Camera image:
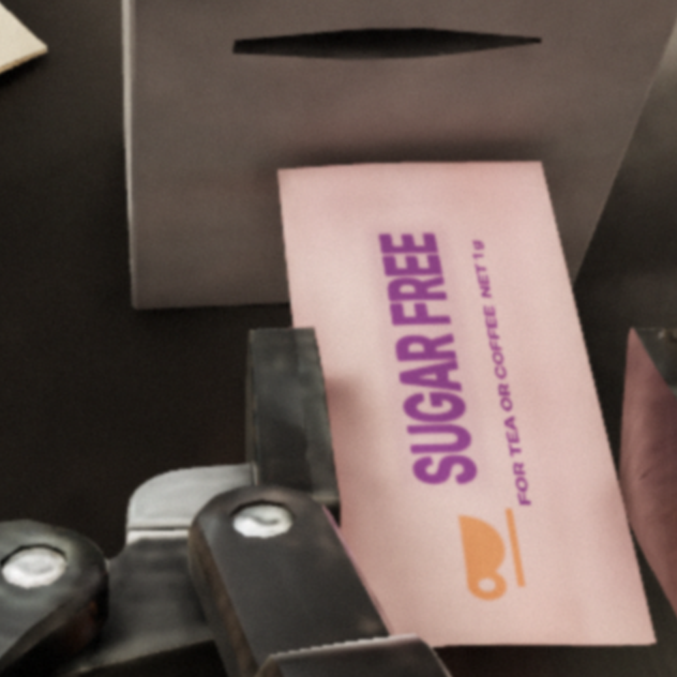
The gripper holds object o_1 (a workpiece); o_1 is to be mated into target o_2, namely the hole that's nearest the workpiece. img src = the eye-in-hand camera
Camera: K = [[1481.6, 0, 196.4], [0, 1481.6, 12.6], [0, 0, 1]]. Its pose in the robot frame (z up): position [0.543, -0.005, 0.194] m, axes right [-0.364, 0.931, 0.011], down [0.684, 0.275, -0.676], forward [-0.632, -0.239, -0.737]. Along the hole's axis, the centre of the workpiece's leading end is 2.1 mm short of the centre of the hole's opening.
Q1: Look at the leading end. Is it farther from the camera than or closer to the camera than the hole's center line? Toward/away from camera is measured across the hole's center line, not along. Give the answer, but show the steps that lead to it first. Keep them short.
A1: Leading end at (409, 163), hole at (388, 44)
Gap along the axis ≈ 2.1 mm
Pushed straight in, it lands at (407, 150)
Its miss has a component of 108.2 px farther from the camera
Scale that way ≈ 4.84 px/mm
Offset = 108.2 / 4.84 = 22.4 mm
So: farther

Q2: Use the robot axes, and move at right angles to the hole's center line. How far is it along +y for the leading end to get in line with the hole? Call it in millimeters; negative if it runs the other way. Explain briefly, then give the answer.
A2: Move right ≈ 0.4 mm, along [-0.42, 0.88, 0.23]
Move farther from the camera ≈ -22.3 mm, along [-0.10, 0.21, -0.97]
y: 0.4 × 0.88 + -22.3 × 0.21 = -4.3 mm
So: -4.3

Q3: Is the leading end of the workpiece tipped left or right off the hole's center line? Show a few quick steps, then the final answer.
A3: Leading end at (409, 163)
50 mm back along its center line: (470, 533)
If it were straight, that would be at (485, 531)
The difference has a component of 15.3 px left
At about 9.23 px/mm, that's 15.3 / 9.23 = 1.7 mm
Its rear end leans asin(1.7 / 50) = 2° that way, so its leading end points right
So: right

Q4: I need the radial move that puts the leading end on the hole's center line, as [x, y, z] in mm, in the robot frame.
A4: [2.1, -4.4, 21.8]

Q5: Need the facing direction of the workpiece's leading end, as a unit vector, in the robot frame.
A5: [-0.92, -0.40, 0.01]

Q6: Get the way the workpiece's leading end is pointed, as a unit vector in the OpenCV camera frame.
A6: [-0.04, -0.74, 0.67]

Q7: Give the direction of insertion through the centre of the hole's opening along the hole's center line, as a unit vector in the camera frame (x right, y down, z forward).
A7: [-0.07, -0.74, 0.67]

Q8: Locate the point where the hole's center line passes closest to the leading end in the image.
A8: (391, 57)
